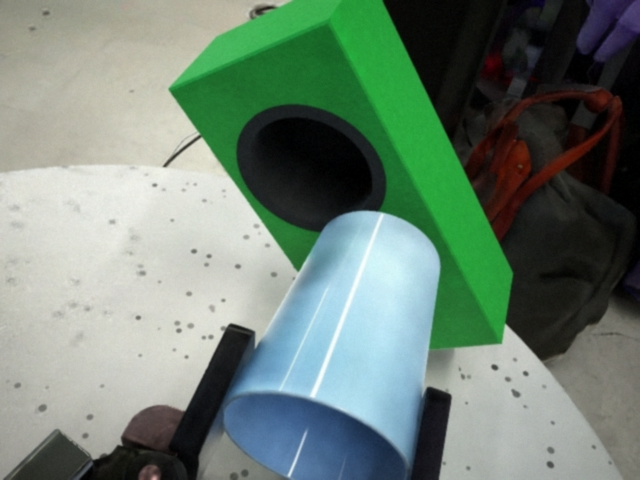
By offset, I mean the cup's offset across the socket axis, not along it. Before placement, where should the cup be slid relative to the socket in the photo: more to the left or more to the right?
It should be slid more to the left.
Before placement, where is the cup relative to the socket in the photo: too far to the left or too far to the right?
It's too far to the right.
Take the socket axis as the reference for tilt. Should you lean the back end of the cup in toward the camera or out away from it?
toward
